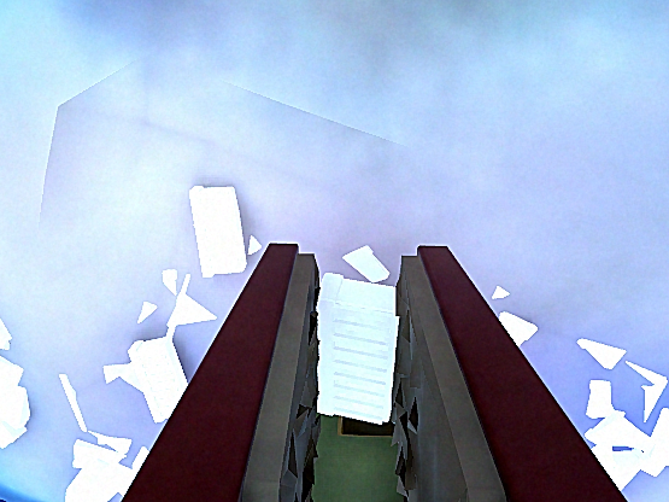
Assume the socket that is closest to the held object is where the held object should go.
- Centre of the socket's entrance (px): (375, 423)
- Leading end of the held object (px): (355, 405)
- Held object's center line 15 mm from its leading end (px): (358, 325)
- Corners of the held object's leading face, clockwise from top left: (325, 383), (393, 398), (387, 429), (316, 413)
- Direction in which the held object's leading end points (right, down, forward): [0.02, 0.82, 0.57]

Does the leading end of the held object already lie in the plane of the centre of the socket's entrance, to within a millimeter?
No
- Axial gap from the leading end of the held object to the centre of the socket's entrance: 8.6 mm
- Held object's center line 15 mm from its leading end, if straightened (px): (354, 302)
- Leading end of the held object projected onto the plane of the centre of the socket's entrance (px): (356, 460)

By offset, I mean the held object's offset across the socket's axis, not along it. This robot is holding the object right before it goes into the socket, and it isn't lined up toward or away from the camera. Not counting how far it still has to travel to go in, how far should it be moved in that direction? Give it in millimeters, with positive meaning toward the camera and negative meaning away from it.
-8.5 mm

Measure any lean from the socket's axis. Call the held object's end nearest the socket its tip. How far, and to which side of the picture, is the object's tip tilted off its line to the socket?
2° to the left

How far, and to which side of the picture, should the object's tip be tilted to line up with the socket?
2° to the right

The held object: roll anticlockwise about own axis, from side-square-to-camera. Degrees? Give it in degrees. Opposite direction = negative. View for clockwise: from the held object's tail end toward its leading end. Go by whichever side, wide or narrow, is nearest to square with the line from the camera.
-10

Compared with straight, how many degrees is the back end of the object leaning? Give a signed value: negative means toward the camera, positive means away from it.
-19°

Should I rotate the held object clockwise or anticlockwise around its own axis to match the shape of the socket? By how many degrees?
11° anticlockwise

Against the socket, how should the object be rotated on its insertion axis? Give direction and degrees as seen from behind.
Anticlockwise 11°

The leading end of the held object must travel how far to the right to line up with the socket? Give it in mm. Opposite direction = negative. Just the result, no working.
2.9

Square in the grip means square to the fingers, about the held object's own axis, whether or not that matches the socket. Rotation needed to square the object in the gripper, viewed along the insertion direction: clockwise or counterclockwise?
Counterclockwise

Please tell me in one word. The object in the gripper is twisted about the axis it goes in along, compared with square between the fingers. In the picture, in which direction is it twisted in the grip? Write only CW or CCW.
CW
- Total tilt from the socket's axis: 19°
